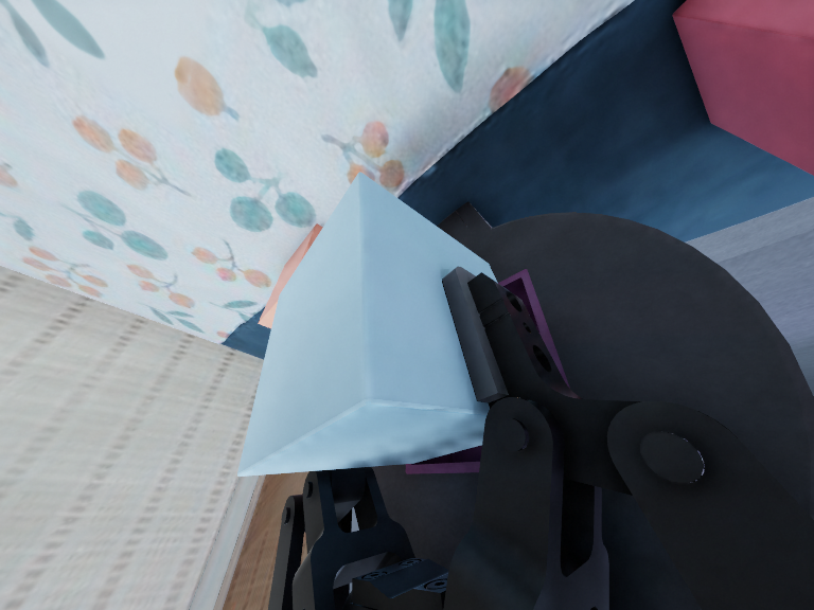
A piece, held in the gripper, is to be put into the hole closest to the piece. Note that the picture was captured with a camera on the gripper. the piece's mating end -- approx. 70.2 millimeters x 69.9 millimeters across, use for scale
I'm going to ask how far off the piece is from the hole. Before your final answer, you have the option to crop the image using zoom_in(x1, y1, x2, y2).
zoom_in(190, 100, 650, 560)
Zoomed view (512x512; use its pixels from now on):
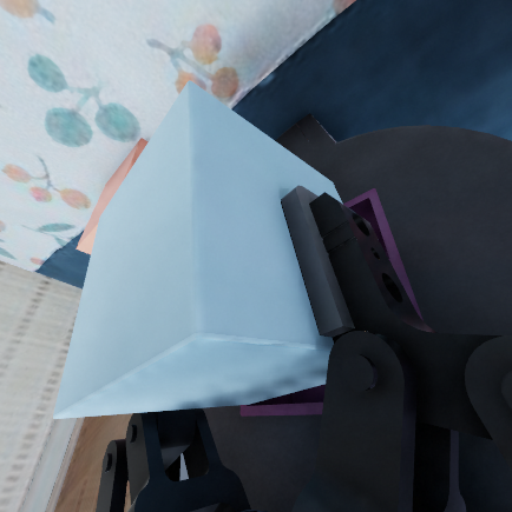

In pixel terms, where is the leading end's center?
(292, 291)

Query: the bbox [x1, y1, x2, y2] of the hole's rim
[246, 196, 435, 406]

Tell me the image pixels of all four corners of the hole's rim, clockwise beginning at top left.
(249, 257), (369, 196), (435, 396), (246, 406)

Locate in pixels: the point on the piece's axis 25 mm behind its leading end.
(247, 278)

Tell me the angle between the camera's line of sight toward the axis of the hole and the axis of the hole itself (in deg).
40

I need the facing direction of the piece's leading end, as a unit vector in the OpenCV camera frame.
[0.76, 0.31, 0.57]

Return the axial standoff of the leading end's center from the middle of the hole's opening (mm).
11.7

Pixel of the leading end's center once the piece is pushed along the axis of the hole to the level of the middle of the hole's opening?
(309, 299)

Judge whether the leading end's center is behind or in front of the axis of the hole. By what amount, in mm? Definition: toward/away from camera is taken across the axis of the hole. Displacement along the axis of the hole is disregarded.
0.3 mm in front

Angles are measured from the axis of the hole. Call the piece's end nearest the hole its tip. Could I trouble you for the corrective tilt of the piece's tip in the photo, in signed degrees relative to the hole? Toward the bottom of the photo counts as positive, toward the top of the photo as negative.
+7°

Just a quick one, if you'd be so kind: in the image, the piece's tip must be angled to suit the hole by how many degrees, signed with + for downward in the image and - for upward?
+7°

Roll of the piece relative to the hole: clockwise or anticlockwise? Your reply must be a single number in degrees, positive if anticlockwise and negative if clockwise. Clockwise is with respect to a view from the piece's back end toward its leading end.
7

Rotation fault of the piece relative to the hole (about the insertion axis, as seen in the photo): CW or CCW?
CCW

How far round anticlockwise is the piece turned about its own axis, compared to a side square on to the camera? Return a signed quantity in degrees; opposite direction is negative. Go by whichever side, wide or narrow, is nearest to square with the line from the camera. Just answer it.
36

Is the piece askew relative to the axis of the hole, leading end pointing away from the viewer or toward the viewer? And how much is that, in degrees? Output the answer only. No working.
2° away

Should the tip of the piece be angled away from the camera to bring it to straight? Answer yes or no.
no
